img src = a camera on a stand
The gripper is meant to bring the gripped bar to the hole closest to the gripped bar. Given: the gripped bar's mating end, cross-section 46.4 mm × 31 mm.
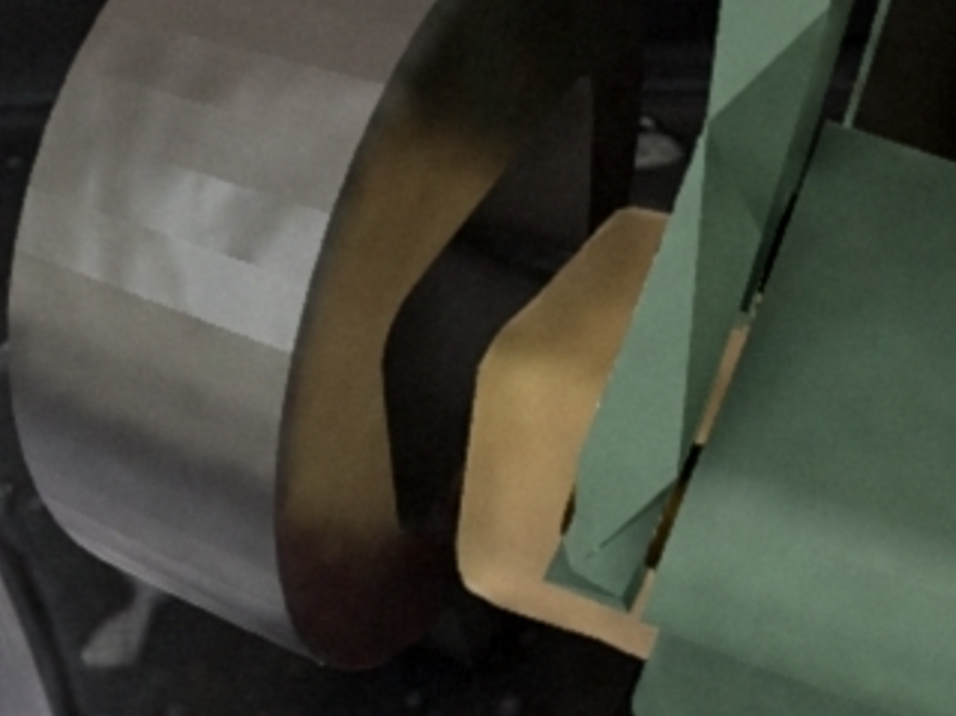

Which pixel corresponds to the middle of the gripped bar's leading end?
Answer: (535, 376)
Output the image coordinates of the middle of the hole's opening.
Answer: (501, 297)
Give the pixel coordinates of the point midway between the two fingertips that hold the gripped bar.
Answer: (835, 482)
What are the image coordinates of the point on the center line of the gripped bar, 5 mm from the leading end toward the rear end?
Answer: (578, 389)
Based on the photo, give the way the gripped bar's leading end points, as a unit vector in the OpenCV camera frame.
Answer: [-0.92, -0.25, 0.32]
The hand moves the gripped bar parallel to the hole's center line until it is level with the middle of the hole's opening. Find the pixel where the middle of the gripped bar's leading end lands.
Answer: (502, 365)
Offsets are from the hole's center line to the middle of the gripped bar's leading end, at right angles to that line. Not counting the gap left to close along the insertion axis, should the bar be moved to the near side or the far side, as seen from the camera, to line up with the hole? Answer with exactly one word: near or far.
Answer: near
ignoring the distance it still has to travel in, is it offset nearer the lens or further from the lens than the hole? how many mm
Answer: further from the lens, 7.3 mm
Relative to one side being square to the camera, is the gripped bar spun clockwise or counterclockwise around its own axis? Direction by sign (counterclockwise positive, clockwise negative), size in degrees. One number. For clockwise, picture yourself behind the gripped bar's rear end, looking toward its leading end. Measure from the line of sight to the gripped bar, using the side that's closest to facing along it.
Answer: 30
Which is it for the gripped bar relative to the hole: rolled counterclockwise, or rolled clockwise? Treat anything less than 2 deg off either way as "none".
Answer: Clockwise
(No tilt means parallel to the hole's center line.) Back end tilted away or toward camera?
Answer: away
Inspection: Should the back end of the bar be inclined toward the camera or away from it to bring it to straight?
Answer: The back end should be inclined 2° toward the camera.
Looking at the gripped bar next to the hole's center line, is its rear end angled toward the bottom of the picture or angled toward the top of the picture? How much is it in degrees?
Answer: Up, 2 deg
